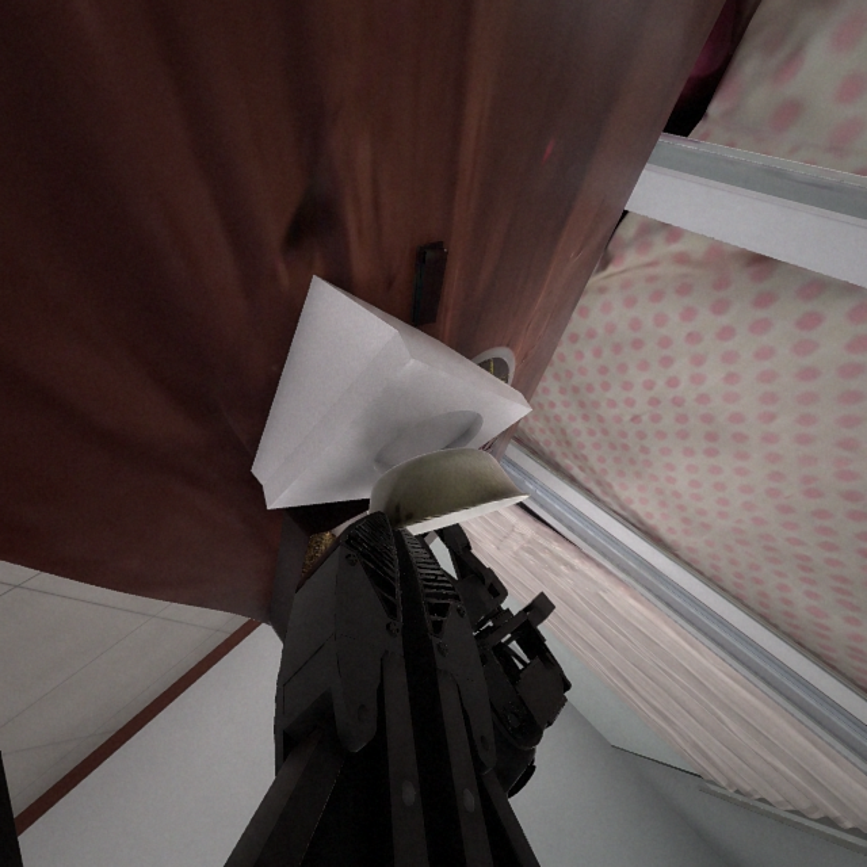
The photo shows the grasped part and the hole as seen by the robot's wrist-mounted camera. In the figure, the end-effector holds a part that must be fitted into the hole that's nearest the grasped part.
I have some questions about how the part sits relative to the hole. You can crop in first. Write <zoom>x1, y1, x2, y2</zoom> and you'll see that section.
<zoom>290, 340, 520, 570</zoom>
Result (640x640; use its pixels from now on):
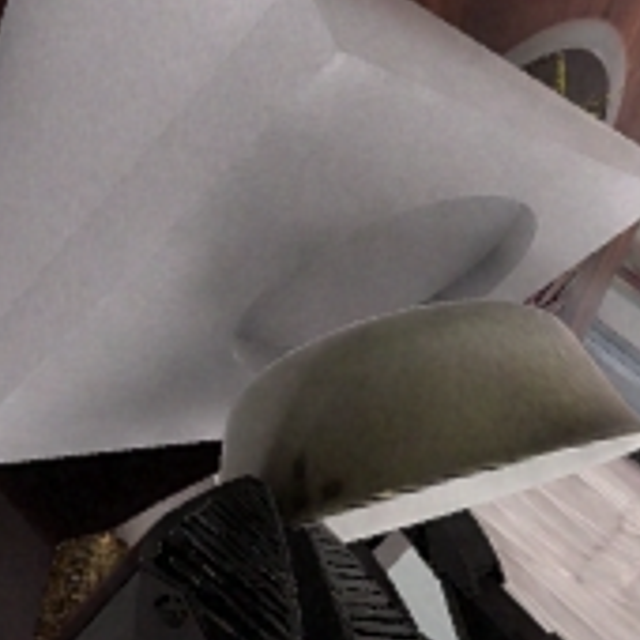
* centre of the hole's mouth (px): (389, 295)
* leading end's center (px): (387, 341)
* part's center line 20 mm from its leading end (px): (409, 419)
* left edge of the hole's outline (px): (239, 365)
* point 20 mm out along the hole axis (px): (420, 360)
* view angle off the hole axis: 68°
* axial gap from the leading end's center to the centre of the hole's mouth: 15.0 mm
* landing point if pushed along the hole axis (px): (363, 290)
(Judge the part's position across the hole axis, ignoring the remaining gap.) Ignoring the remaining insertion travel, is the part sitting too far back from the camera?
No.
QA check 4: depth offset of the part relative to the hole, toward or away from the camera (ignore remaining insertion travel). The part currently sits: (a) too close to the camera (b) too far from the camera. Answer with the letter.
a
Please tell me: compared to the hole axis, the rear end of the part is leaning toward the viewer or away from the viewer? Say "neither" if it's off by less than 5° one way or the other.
neither
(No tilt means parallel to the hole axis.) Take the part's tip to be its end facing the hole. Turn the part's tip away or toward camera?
away
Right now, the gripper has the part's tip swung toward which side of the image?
Right
